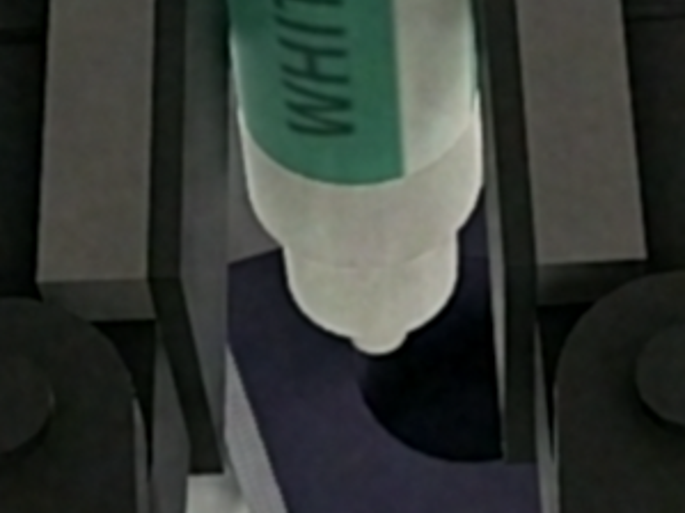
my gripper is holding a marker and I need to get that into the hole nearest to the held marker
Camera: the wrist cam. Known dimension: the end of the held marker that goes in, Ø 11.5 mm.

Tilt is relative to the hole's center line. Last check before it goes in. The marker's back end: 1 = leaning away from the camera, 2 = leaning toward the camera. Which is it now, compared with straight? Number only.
1

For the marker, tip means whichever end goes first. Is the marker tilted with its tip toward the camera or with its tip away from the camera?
It's tilted 8° with its tip toward the camera.

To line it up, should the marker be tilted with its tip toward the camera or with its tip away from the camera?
Tilt it 8° with its tip away from the camera.

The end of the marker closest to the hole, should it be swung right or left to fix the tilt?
It should be swung left.

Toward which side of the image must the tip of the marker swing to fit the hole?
Left

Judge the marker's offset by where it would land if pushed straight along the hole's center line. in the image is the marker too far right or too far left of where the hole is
too far left

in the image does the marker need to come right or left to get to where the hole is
right
